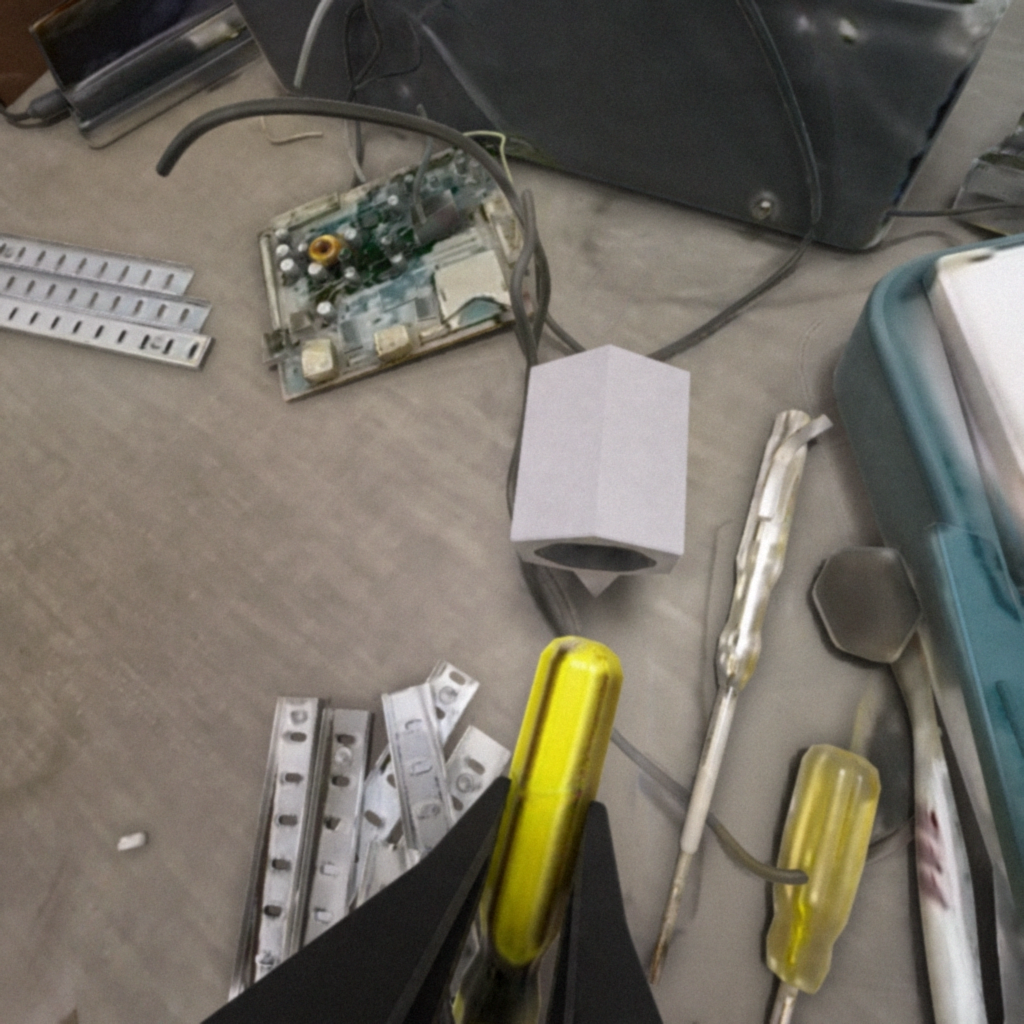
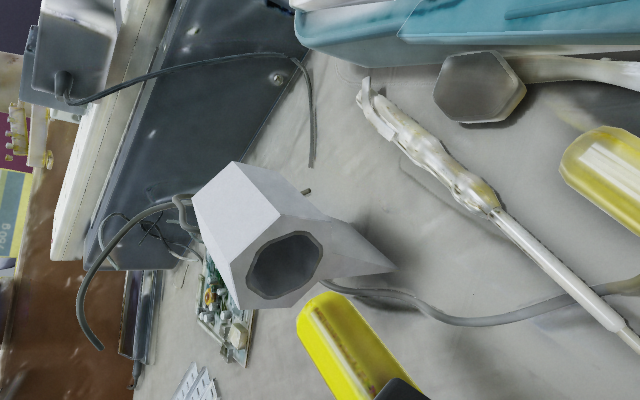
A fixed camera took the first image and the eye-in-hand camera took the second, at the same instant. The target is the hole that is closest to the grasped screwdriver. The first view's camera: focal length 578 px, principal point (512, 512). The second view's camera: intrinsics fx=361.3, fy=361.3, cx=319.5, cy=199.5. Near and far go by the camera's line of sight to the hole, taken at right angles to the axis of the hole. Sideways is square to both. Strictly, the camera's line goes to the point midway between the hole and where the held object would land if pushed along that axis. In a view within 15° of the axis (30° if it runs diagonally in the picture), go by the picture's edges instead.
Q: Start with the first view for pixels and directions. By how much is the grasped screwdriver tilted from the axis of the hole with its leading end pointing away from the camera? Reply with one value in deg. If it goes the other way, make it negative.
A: -11

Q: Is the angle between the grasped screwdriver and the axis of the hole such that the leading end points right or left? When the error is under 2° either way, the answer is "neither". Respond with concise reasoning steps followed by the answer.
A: Leading end at (587, 640)
50 mm back along its center line: (535, 859)
If it were straight, that would be at (568, 886)
The difference has a component of 35.7 px left
At about 4.69 px/mm, that's 35.7 / 4.69 = 7.6 mm
Its tail end leans asin(7.6 / 50) = 9° that way, so its leading end points right
So: Right

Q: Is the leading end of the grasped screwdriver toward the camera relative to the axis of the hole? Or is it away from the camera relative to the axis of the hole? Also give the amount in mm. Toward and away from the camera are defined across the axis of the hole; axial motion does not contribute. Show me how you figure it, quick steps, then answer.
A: The first view: leading end at (587, 640), hole at (594, 558)
The second view: leading end at (312, 303), hole at (286, 266)
Let g be the gap along the axis, d the offset away from the first view's camera, and s the offset to the right in the first view
s ≈ -0.2 mm
In the first view it looks 18.8 mm out along the axis: 0.98 g + 0.21 d = 18.8
In the second view it looks -0.6 mm across the axis (right is positive): 0.61 d + 0.8 s = -0.6
Solving: g = 19.3 mm, d = -0.7 mm
So: Toward, 0.7 mm
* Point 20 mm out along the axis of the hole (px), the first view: (588, 643)
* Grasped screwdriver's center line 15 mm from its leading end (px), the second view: (342, 343)
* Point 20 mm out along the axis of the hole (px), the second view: (315, 304)
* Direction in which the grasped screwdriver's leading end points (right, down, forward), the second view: [-0.58, -0.61, 0.54]
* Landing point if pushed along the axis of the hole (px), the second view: (284, 266)
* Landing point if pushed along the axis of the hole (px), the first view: (593, 557)
